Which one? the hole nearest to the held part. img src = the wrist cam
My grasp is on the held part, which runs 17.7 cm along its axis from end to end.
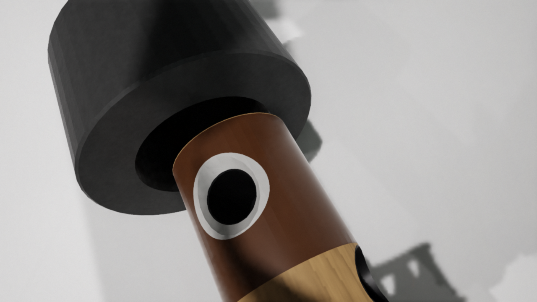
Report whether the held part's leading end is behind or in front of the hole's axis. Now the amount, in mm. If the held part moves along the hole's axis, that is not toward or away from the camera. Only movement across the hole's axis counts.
2.1 mm behind
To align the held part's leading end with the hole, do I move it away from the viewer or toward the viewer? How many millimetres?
2.1 mm toward
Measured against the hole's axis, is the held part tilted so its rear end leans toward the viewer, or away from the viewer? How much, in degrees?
1.2° away
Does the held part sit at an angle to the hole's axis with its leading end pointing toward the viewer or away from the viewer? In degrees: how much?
1.2° toward
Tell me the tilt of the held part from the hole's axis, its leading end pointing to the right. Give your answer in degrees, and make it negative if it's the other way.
1.3
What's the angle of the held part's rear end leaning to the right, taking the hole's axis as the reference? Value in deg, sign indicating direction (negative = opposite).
-1.3
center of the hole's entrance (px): [209, 149]
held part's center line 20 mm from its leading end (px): [267, 224]
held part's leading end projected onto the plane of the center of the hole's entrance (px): [227, 145]
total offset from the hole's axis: 5.0 mm
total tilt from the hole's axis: 1.7°
